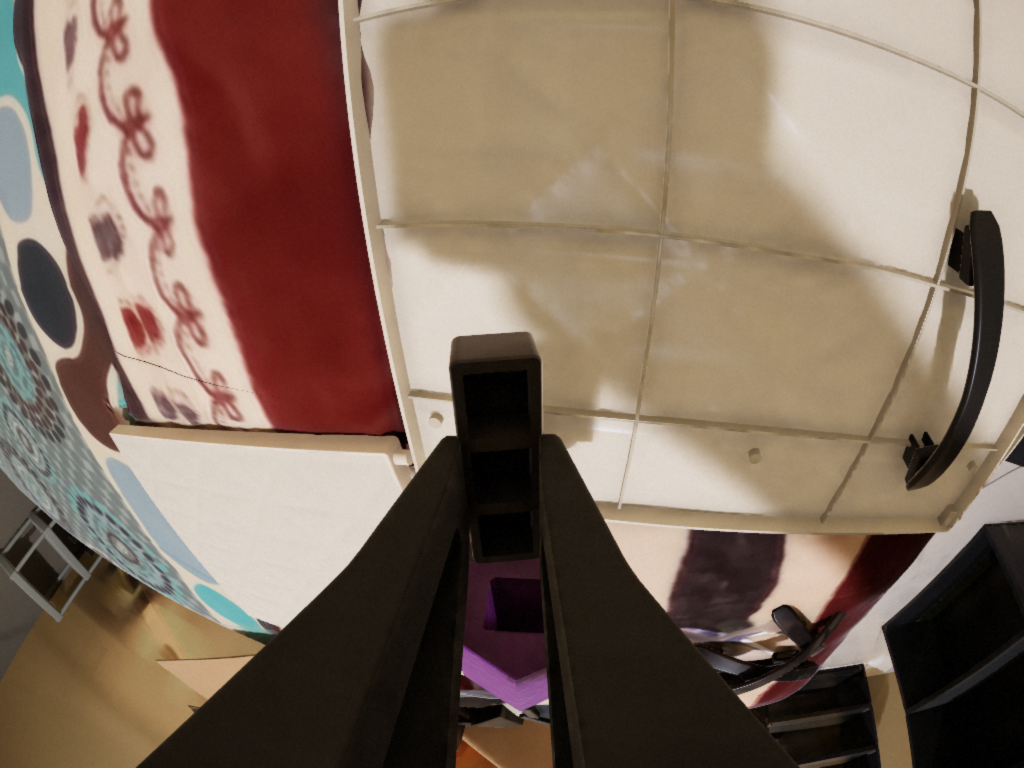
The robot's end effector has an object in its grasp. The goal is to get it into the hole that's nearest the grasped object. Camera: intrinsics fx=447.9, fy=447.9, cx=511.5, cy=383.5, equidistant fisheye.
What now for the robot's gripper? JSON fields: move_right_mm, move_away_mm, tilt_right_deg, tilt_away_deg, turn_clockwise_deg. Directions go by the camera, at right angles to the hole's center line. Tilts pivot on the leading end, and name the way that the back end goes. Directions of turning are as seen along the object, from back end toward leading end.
{"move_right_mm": 2.4, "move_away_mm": -1.9, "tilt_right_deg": -1, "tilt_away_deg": -8, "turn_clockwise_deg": 11}

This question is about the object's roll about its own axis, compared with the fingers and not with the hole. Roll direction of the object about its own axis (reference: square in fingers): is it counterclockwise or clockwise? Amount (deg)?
counterclockwise, 7°

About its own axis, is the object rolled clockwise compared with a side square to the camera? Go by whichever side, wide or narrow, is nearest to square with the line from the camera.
no

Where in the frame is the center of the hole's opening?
(522, 604)

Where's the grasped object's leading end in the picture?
(506, 542)

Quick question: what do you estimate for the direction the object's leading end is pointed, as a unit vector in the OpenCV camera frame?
[0.04, 0.90, 0.44]

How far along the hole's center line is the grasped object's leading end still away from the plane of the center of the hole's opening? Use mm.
26 mm

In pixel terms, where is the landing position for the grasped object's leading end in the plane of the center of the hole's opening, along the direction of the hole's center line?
(512, 598)
